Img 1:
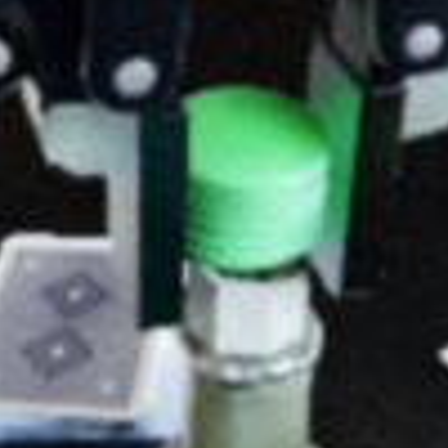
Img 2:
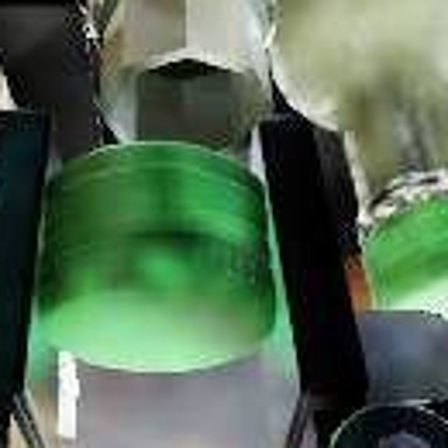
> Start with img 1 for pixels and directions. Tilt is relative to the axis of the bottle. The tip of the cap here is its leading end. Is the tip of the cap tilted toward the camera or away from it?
away
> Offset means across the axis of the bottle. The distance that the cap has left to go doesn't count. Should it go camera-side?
No.
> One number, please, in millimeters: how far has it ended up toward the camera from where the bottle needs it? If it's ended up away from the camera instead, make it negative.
+5.5 mm
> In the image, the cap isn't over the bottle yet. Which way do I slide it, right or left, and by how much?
Right, 2.4 mm
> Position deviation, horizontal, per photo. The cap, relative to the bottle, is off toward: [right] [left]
Left
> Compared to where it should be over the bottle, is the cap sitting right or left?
left
